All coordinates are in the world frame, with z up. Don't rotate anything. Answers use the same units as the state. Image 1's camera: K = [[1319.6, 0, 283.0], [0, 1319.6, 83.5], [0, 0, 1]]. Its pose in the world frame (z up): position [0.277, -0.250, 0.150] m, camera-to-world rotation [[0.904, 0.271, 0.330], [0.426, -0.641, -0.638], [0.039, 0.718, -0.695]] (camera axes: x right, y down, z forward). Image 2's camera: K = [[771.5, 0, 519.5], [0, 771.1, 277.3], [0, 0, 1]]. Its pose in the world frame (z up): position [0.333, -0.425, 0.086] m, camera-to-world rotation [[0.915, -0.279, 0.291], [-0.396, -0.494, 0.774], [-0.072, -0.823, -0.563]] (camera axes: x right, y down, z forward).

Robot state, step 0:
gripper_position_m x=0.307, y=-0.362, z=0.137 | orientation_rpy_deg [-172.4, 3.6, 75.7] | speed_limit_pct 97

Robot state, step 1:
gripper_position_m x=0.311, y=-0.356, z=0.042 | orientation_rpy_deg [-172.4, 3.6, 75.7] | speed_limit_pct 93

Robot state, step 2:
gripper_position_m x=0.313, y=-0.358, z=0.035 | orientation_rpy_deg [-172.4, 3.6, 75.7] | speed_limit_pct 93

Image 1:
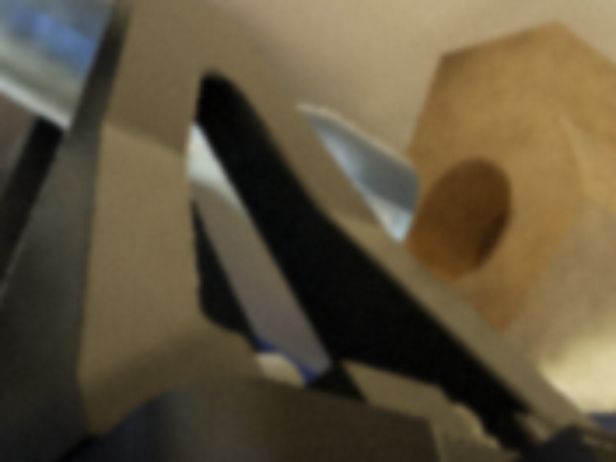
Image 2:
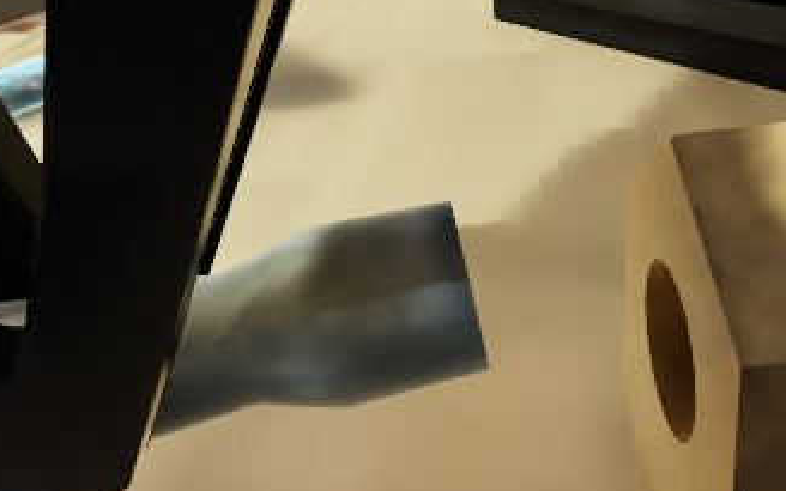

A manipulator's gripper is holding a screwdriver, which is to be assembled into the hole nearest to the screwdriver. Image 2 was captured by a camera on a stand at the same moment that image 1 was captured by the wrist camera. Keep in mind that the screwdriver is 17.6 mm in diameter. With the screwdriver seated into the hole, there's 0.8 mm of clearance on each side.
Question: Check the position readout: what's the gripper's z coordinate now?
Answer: 0.035
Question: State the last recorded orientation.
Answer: [-172.4, 3.6, 75.7]
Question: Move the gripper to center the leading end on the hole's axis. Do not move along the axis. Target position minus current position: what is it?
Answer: x=0.000, y=-0.001, z=-0.010
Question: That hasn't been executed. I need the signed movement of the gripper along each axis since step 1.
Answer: x=0.002, y=-0.002, z=-0.007
